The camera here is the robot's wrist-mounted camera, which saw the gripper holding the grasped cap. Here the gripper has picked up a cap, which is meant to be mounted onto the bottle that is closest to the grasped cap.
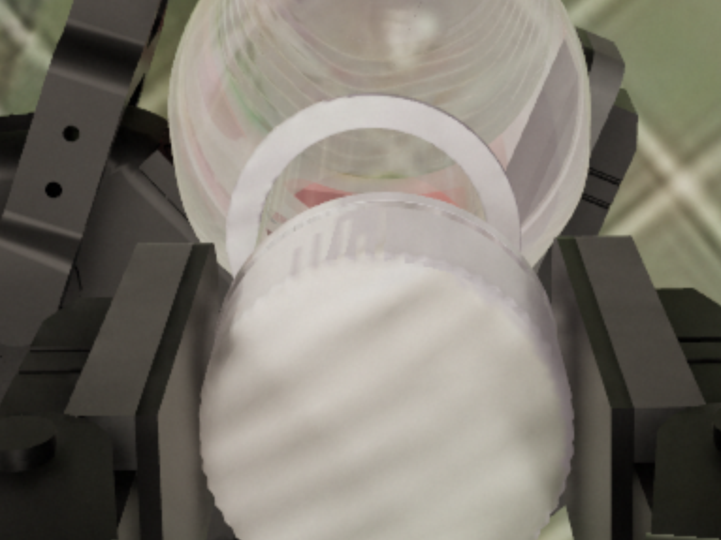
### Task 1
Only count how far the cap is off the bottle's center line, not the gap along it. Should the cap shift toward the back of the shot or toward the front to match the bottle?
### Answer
Toward the back
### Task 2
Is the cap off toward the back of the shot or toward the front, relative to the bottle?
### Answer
Toward the front
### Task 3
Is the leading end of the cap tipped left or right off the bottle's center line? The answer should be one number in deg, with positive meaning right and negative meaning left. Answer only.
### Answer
0
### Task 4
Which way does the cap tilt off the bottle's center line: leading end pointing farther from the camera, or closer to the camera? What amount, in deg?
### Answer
0°
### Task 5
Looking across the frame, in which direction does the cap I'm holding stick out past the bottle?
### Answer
To the right.
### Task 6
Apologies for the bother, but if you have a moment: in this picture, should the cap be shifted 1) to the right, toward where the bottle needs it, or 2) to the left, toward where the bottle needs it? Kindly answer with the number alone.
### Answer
2
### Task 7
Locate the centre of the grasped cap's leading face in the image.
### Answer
x=386, y=356
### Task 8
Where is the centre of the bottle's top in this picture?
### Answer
x=373, y=238
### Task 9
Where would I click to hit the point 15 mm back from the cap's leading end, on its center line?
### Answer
x=385, y=433
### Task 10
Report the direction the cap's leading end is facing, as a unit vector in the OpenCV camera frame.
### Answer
[0.02, -0.15, 0.99]
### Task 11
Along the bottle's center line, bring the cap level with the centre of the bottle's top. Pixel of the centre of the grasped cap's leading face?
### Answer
x=389, y=218
